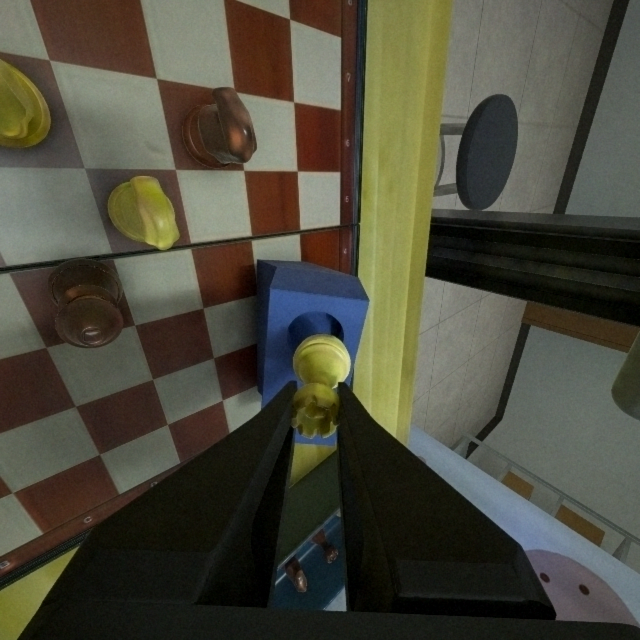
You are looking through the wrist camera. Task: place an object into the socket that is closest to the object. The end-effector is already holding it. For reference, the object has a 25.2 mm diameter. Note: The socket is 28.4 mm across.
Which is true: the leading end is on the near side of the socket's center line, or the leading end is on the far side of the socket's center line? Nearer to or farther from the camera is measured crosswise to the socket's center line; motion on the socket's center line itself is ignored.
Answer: far side

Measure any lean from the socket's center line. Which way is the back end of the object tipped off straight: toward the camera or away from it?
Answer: The back end is tipped toward the camera.

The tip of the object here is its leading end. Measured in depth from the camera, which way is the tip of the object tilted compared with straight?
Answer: Away from the camera

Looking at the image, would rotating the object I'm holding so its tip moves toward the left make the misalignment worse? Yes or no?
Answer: No

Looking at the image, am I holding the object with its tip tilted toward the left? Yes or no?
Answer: No

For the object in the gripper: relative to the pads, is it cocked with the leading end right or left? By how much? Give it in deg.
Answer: 2.6 degrees right

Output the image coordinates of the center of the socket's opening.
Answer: (315, 337)

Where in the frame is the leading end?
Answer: (322, 355)

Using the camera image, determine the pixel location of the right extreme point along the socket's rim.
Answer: (344, 335)

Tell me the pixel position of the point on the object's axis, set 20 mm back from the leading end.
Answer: (319, 381)

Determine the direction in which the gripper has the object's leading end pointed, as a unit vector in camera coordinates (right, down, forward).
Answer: [0.07, -0.38, 0.92]

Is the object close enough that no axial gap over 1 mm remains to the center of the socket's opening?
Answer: no

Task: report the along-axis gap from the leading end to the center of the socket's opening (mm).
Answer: 12

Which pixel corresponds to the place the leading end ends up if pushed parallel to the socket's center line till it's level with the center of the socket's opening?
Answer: (321, 342)
